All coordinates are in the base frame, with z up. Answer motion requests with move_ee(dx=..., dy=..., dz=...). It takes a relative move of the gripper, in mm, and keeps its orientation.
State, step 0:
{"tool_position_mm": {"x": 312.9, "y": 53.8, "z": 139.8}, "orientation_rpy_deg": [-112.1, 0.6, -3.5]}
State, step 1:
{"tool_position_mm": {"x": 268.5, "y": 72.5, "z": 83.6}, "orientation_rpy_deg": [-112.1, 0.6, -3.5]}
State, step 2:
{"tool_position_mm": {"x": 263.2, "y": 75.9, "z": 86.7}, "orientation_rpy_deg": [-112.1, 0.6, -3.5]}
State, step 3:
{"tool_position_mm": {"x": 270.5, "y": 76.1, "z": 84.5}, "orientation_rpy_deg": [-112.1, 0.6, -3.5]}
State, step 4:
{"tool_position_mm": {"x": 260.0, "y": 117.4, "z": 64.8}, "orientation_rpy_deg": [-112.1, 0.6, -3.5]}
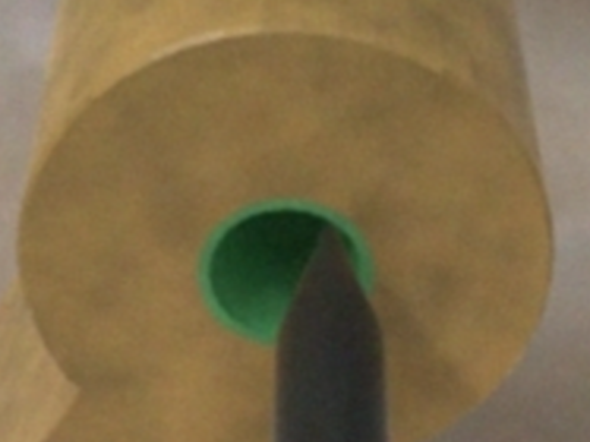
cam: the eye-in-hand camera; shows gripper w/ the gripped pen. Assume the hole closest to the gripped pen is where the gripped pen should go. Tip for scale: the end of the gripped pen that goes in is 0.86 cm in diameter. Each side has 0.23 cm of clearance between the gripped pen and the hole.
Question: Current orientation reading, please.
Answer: [-112.1, 0.6, -3.5]

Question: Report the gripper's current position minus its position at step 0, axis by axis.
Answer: {"x": -52.9, "y": 63.6, "z": -75.0}
